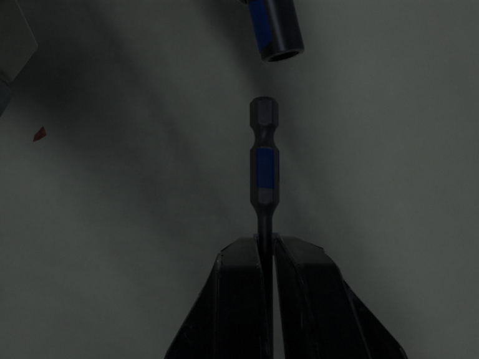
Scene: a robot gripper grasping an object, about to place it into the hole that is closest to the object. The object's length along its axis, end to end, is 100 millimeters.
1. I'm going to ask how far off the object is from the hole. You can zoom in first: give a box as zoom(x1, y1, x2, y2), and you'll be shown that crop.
zoom(170, 30, 350, 210)
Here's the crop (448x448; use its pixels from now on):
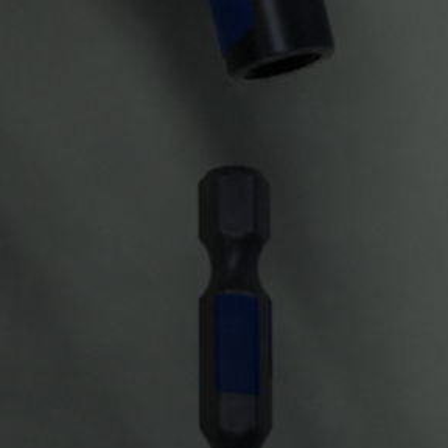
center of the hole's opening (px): [281, 66]
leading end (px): [233, 172]
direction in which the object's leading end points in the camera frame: [0.00, -0.99, 0.11]
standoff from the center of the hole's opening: 0.8 cm
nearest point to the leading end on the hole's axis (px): [301, 147]
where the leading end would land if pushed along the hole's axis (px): [215, 97]
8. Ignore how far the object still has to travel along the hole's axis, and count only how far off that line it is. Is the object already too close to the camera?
No
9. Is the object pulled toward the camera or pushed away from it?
pushed
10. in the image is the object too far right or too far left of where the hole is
too far left
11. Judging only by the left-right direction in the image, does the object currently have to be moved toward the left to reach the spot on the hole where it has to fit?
No
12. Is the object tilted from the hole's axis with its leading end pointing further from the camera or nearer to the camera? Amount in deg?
12 degrees further
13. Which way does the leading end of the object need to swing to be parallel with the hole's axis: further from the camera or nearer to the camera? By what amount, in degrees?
12 degrees nearer
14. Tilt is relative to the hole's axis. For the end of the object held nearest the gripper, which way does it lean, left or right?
left
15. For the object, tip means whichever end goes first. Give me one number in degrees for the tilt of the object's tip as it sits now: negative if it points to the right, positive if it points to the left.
-13°
